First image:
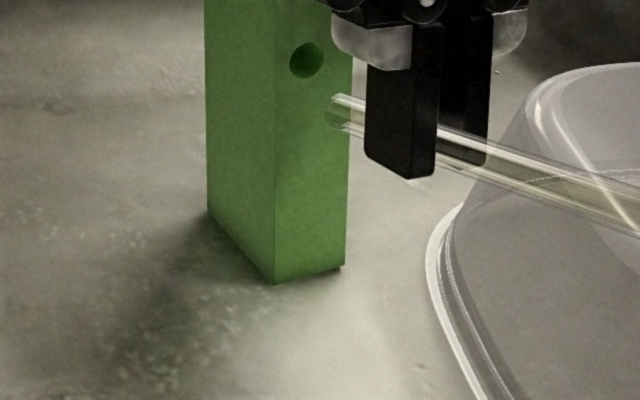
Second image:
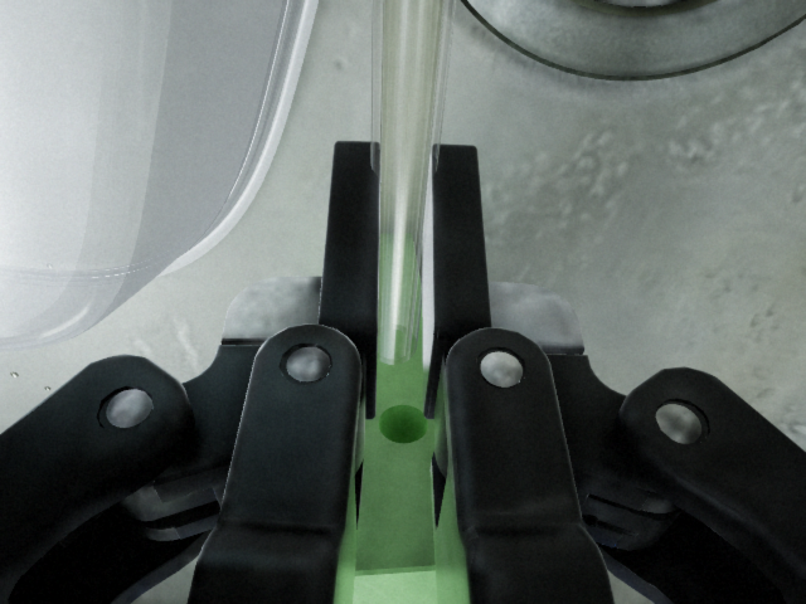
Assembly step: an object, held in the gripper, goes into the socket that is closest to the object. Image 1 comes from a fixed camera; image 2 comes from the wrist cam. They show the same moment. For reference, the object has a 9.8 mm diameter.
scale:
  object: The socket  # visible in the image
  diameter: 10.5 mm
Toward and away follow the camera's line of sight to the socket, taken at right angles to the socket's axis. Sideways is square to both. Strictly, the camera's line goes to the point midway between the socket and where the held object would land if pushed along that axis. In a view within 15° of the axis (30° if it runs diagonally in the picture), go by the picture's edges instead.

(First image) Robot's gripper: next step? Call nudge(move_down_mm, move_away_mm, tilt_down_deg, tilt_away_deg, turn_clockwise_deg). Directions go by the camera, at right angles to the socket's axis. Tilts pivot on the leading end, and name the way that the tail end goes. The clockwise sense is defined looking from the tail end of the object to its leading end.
nudge(-4.5, -7.3, 11, 11, 0)
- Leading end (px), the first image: (340, 111)
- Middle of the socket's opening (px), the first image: (306, 60)
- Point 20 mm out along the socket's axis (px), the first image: (344, 91)
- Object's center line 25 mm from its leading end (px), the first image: (390, 128)
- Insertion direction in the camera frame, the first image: [-0.49, -0.47, 0.74]
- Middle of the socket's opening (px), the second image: (403, 423)
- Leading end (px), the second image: (393, 344)
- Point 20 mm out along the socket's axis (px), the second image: (407, 356)
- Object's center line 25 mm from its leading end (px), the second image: (397, 272)
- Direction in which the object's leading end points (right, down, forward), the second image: [-0.04, 0.56, 0.83]
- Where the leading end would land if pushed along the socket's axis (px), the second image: (391, 394)
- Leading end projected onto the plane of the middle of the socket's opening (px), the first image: (312, 87)
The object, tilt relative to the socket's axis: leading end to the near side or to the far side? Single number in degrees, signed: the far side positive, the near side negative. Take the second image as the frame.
15
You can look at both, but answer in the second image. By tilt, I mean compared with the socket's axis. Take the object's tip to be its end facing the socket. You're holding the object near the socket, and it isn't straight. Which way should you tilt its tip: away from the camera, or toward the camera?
toward
